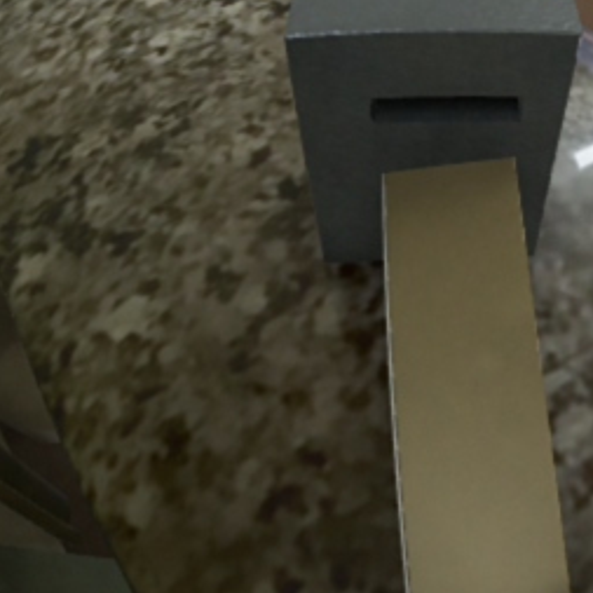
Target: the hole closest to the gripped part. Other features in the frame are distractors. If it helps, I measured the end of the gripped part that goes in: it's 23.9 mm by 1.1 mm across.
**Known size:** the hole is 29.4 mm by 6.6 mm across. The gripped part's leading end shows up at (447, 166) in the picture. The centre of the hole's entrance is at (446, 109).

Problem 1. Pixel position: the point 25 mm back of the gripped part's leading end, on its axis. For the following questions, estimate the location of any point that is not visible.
(457, 288)

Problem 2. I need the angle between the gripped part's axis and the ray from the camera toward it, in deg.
53

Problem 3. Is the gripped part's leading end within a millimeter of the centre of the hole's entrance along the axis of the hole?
No

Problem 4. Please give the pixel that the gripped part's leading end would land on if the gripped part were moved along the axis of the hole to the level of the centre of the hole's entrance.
(445, 110)

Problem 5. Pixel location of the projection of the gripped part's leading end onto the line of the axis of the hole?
(448, 164)

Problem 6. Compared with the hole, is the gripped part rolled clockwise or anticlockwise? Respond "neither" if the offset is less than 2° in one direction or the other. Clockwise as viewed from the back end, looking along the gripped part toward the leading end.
Anticlockwise

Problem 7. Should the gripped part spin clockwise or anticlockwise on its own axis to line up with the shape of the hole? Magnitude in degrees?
8° clockwise

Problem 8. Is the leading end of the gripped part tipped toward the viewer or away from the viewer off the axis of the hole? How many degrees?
7° toward

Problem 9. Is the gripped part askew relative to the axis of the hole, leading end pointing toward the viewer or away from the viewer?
Toward

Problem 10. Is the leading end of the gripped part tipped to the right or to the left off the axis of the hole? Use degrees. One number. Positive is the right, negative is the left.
-1
